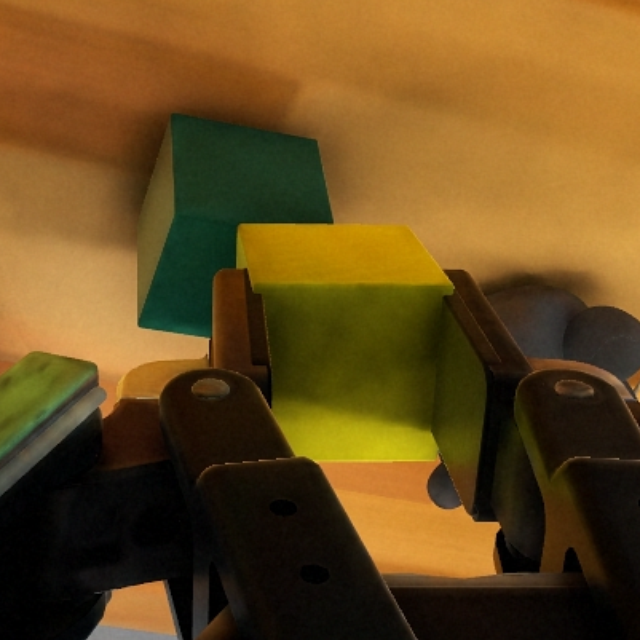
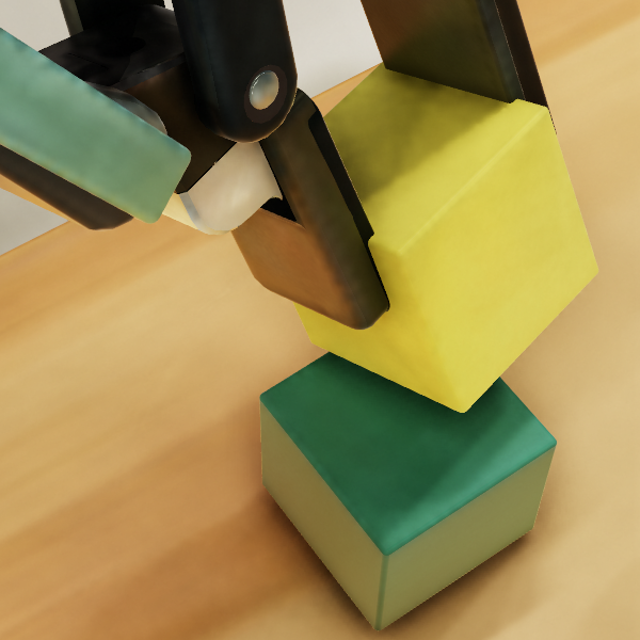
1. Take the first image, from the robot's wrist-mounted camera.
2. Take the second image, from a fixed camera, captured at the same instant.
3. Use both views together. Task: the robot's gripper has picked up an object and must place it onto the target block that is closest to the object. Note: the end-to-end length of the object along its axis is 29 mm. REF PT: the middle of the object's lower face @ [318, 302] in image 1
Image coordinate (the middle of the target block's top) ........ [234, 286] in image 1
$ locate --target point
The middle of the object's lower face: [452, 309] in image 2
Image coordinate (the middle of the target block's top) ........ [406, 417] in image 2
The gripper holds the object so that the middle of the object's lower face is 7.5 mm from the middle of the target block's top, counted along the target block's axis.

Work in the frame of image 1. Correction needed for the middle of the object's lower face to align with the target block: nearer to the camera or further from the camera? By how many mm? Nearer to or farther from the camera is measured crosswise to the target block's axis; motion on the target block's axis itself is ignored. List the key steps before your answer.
Image 1: leading end at [318, 302], target block at [234, 286]
Image 2: leading end at [452, 309], target block at [406, 417]
Let g be the gap along the axis, d the offset away from image 1's camera, and s the offset to the right in image 1
s ≈ 14.2 mm
In image 1 it looks 4.0 mm out along the axis: 0.72 g + 0.7 d - 0.04 s = 4.0
In image 2 it looks 4.6 mm across the axis (right is positive): 0.92 d + 0.4 s = 4.6
Solving: g = 7.5 mm, d = -1.2 mm
Final answer: 1.2 mm further
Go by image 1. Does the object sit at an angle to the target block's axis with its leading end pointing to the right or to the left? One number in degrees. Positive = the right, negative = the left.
-4
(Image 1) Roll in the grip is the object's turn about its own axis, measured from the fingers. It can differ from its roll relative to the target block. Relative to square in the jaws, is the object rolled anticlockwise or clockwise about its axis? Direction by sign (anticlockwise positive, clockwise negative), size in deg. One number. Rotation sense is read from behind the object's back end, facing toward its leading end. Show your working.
Across its leading end, its midline runs from [234, 302] to [402, 303]
Square in the fingers, that would run from [234, 303] to [402, 302]
So it's rolled about 1° clockwise
Final answer: -1
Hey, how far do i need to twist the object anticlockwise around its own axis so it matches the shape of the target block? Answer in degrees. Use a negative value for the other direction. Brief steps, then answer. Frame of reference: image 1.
Across its leading end, its midline runs from [234, 302] to [402, 303]
Matched to the target block, that would run from [237, 285] to [398, 320]
So it's rolled about 13° anticlockwise
Final answer: -13
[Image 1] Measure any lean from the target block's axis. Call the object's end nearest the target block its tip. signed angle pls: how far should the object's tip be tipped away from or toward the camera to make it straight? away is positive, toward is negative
-25°
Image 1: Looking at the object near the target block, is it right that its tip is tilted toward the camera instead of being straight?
No
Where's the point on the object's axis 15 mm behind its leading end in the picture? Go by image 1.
[332, 337]
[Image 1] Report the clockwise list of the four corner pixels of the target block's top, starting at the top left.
[175, 212], [340, 241], [286, 352], [135, 329]
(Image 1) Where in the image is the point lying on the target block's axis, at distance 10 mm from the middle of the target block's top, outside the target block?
[238, 328]
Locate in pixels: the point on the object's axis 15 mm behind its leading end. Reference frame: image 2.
[421, 230]
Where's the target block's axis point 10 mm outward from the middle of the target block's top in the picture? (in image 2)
[410, 382]
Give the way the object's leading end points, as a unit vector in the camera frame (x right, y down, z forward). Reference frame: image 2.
[0.39, 0.71, 0.58]
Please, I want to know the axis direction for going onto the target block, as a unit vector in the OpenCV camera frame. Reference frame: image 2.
[0.09, 0.53, 0.84]
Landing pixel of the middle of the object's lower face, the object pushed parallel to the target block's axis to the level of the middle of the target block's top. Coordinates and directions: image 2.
[448, 336]
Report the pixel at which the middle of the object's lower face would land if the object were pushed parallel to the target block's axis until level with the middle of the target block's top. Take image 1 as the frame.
[313, 272]
